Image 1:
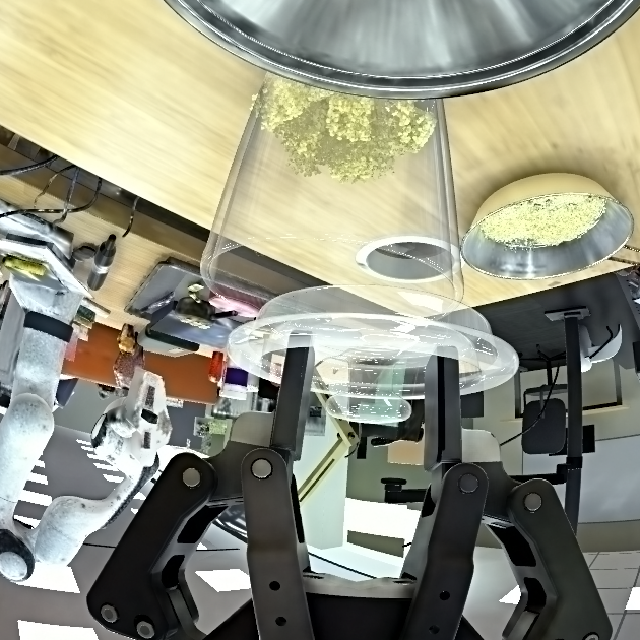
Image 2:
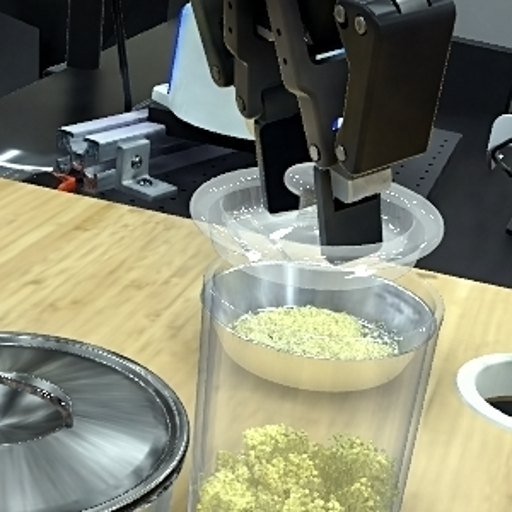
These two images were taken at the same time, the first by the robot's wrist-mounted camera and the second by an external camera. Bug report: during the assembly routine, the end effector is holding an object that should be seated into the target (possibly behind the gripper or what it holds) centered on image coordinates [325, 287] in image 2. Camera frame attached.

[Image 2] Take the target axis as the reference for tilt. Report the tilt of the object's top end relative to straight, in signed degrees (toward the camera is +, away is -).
+2.5°
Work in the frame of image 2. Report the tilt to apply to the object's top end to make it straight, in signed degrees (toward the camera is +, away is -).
-2.5°
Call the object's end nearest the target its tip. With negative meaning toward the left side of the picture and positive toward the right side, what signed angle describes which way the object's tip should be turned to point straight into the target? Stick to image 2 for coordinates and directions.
-2.4°
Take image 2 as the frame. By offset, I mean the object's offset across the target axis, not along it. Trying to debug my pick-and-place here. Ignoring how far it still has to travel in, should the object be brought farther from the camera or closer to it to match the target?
Closer
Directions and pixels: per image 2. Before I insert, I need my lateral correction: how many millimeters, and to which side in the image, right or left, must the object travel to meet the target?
6 mm, right
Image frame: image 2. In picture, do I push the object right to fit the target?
Yes
